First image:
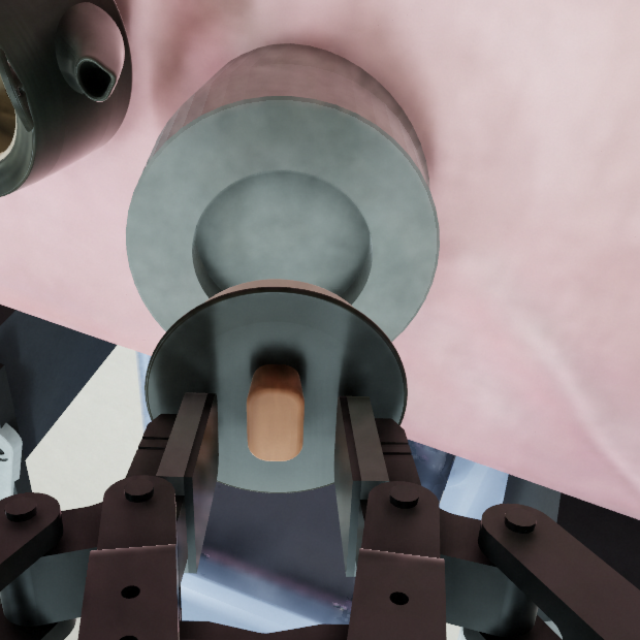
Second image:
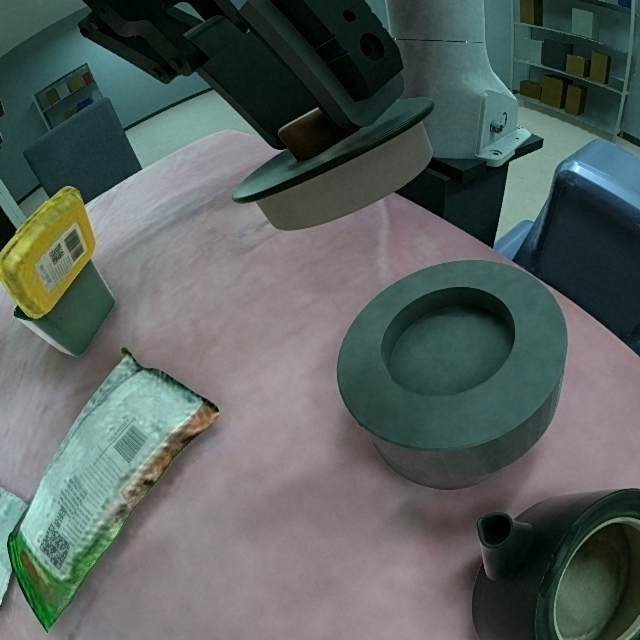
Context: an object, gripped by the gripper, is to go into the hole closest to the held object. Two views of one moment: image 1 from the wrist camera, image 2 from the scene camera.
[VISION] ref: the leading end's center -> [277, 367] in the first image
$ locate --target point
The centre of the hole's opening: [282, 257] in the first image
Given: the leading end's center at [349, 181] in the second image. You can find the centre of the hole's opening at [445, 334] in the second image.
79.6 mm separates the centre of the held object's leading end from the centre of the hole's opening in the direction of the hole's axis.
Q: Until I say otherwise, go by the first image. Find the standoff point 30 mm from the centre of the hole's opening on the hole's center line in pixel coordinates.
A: [279, 304]
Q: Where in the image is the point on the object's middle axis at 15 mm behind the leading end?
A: [275, 406]
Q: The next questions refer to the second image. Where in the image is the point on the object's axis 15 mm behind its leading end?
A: [324, 135]
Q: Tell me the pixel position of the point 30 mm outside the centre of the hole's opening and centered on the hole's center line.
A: [428, 282]
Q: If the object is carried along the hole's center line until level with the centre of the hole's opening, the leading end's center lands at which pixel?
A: [427, 354]
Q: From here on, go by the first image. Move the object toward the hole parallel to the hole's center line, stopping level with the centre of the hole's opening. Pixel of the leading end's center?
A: [284, 223]
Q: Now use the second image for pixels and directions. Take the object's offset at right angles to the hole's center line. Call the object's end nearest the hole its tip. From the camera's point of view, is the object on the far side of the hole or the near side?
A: The near side
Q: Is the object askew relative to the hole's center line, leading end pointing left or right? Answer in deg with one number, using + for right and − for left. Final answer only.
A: 0
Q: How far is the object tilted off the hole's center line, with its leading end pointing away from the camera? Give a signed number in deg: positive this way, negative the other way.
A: -1
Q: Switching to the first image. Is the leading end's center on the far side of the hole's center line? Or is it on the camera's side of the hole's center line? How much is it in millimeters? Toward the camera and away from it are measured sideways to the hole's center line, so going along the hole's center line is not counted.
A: Camera's side, 12.5 mm
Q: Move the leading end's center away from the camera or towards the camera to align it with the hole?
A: Away
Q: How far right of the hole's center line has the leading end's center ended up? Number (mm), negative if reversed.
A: 0.1
